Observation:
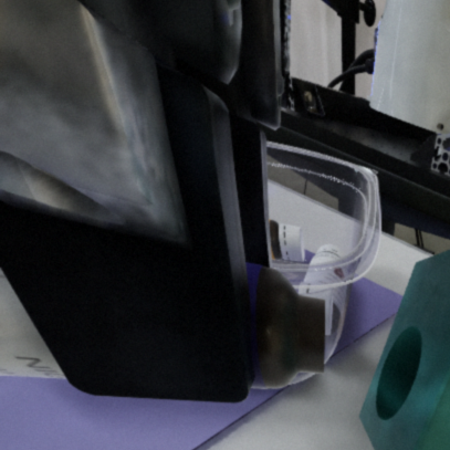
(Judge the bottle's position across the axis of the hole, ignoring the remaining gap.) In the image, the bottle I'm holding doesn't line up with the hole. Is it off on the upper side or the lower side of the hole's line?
upper

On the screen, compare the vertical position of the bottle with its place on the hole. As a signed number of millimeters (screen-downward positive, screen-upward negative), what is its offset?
-1.8 mm

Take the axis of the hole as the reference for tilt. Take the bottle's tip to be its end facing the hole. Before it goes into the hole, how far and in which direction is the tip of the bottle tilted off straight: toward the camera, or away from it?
4° toward the camera

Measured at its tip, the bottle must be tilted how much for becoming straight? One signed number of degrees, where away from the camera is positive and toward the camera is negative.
+4°

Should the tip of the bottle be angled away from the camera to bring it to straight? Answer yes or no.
yes

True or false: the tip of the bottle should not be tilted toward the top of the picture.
True

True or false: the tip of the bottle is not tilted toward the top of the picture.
False
